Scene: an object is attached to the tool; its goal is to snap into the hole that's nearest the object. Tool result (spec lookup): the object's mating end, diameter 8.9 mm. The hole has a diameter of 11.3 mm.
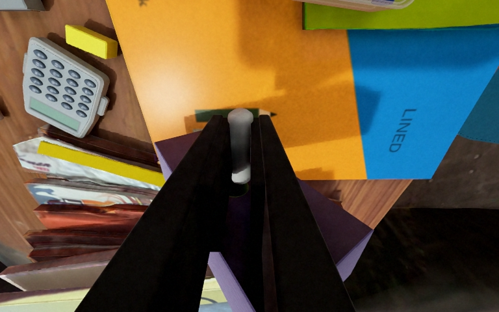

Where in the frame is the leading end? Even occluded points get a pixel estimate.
(241, 180)
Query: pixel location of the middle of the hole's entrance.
(235, 187)
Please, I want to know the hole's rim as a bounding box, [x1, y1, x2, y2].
[222, 179, 248, 196]
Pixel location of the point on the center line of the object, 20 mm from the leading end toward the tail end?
(240, 140)
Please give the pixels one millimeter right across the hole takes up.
2.3
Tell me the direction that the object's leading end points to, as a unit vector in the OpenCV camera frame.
[-0.02, 0.84, 0.55]
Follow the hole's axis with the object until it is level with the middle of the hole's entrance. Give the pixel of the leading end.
(241, 185)
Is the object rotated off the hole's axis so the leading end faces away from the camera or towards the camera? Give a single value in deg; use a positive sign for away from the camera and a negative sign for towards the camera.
2
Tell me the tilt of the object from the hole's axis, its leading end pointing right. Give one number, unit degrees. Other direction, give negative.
-1
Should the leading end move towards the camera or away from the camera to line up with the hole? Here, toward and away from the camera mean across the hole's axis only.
towards
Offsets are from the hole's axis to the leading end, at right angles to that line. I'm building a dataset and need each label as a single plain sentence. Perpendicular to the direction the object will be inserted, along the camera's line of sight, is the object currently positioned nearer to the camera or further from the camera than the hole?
It is positioned further from the camera.
